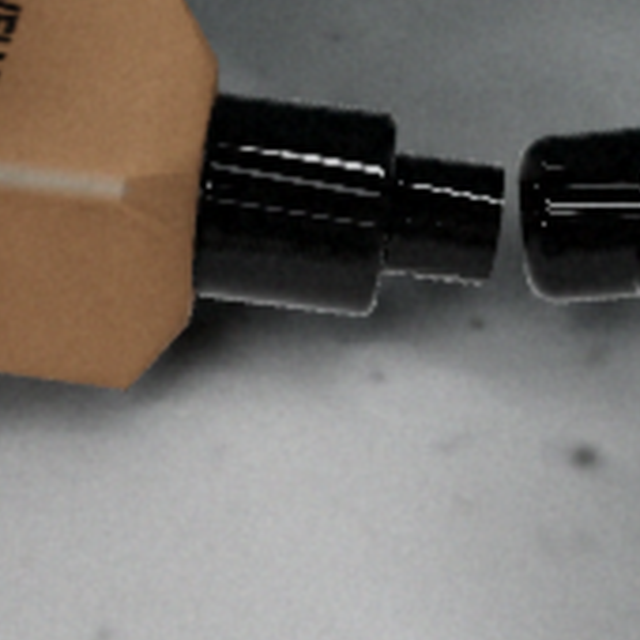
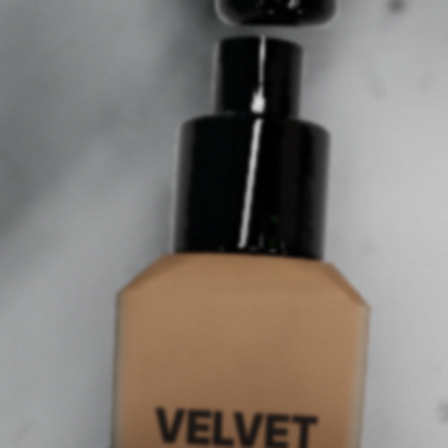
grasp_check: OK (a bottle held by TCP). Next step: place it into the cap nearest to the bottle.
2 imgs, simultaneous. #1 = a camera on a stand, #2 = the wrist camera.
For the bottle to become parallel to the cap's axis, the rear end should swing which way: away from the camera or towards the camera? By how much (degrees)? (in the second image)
Away, 16 degrees

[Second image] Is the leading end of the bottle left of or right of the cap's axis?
Left

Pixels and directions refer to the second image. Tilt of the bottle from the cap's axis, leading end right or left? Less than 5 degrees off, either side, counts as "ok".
ok

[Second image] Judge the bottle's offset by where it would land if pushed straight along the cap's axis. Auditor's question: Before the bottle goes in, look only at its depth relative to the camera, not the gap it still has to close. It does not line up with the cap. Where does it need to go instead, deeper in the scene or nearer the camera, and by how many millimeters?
Nearer the camera, 2.3 mm

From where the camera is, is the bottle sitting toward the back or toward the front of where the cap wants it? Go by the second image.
back
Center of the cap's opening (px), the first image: x=524, y=220
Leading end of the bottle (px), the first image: x=493, y=224
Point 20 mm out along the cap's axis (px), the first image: x=306, y=239
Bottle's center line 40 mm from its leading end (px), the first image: x=66, y=174
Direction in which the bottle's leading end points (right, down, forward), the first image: [0.99, 0.12, -0.04]
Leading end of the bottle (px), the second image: x=259, y=48
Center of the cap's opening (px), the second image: x=276, y=25
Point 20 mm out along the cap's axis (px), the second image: x=271, y=184
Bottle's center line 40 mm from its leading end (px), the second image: x=242, y=367
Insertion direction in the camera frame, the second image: [0.03, -0.93, -0.37]
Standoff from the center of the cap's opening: 2.9 mm
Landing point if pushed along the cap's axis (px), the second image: x=260, y=25
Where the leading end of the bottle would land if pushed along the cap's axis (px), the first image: x=525, y=222
